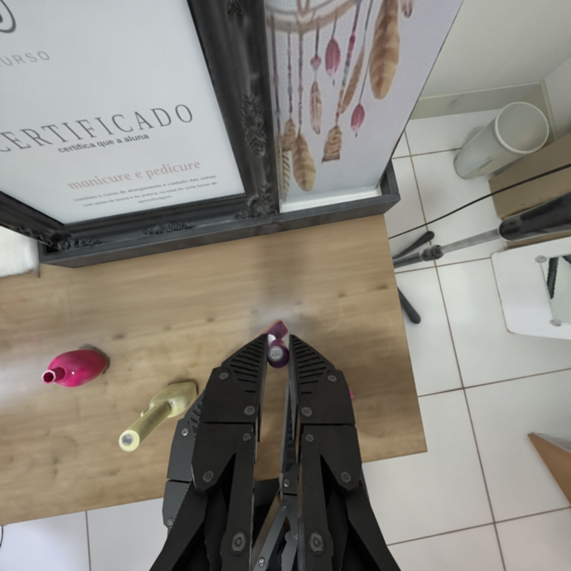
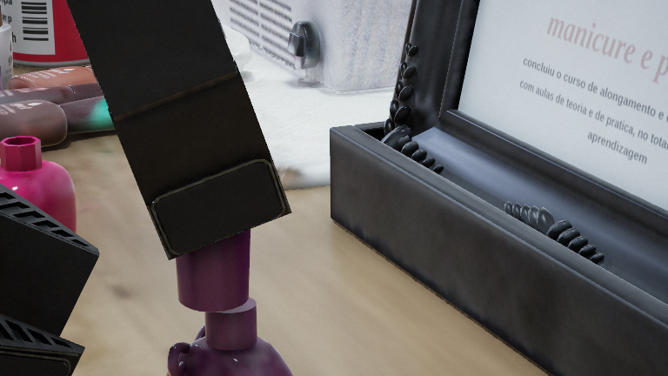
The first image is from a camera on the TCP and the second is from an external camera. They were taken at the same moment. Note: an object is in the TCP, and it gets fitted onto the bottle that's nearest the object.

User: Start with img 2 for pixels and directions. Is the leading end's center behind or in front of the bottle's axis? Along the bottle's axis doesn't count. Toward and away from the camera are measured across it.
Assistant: in front
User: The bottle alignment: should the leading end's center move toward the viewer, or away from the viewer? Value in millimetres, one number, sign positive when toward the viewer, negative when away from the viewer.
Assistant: -8
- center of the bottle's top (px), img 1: [269, 340]
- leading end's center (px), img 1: [278, 347]
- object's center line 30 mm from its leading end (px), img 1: [278, 356]
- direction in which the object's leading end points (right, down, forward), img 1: [-0.04, 0.08, 1.00]
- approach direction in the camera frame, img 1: [-0.02, 0.07, 1.00]
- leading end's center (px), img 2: [213, 300]
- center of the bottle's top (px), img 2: [230, 303]
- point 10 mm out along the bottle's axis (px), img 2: [229, 261]
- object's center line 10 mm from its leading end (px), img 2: [212, 256]
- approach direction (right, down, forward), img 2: [0.01, 0.96, 0.29]
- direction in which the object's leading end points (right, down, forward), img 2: [-0.01, 0.95, 0.31]
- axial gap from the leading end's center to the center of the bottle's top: 4 mm
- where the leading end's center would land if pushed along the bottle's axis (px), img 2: [214, 318]
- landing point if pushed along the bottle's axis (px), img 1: [278, 346]
